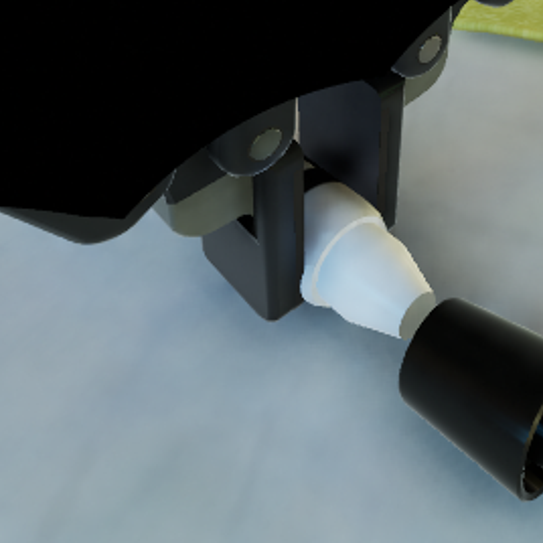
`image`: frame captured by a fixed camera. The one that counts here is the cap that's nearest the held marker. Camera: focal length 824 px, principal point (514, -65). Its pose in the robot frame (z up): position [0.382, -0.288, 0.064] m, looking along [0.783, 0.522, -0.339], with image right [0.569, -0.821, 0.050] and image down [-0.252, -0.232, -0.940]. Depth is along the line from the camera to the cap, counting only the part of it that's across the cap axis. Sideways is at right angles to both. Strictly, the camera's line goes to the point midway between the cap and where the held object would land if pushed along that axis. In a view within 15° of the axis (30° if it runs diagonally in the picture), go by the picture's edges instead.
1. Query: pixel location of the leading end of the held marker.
(417, 315)
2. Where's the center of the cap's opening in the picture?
(433, 348)
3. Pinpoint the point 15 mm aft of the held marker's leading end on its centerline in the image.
(355, 265)
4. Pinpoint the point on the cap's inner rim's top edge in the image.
(458, 303)
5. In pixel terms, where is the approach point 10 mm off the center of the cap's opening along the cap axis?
(385, 317)
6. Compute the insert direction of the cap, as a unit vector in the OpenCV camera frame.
[0.82, 0.23, -0.52]
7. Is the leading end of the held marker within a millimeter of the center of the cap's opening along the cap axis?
no
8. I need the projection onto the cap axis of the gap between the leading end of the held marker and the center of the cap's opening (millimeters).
5.5
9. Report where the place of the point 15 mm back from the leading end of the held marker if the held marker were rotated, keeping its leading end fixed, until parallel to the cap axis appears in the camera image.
(349, 273)
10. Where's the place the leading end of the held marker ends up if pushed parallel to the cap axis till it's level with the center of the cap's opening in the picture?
(444, 332)
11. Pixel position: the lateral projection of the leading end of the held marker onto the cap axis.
(406, 331)
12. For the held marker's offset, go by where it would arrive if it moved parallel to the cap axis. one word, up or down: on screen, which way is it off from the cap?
up
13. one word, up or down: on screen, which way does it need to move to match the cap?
down
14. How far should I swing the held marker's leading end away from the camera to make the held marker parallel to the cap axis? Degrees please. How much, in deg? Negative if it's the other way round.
1
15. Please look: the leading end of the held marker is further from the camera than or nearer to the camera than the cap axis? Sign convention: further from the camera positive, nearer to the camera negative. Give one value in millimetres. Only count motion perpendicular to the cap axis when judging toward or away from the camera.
0.5
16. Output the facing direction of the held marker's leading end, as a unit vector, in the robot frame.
[-0.09, -0.99, -0.05]
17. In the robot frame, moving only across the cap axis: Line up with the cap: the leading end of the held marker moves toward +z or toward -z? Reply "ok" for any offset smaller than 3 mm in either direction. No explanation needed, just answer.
ok
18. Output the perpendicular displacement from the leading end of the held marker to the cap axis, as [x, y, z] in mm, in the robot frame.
[-2.5, 0.0, -1.2]
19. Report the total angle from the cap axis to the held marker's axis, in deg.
6
